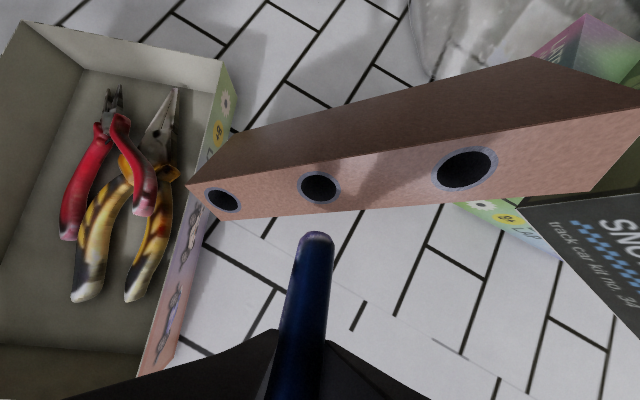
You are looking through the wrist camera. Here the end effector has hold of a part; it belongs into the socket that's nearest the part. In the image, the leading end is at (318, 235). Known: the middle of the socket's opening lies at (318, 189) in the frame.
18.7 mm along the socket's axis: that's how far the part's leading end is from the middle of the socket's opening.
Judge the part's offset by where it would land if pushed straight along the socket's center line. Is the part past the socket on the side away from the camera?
Yes
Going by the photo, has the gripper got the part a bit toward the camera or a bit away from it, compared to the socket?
A bit away from the camera, 7 mm.
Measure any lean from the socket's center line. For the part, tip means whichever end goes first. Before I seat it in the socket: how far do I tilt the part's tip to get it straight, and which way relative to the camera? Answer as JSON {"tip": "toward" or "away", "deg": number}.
{"tip": "away", "deg": 5}
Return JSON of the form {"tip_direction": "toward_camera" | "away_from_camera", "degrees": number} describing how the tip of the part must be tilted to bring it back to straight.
{"tip_direction": "away_from_camera", "degrees": 5}
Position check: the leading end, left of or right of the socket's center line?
Right
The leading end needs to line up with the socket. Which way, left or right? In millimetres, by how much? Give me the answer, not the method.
Left, 4 mm
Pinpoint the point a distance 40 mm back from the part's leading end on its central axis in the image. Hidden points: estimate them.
(296, 363)
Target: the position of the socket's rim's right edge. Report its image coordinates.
(336, 192)
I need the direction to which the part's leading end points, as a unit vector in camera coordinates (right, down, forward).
[0.15, -0.77, 0.62]
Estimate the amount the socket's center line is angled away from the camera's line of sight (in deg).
44 degrees
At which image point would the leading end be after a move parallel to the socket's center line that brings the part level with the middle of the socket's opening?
(324, 201)
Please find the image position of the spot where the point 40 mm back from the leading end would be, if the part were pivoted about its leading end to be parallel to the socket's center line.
(294, 363)
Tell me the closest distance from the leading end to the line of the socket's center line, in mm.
8 mm
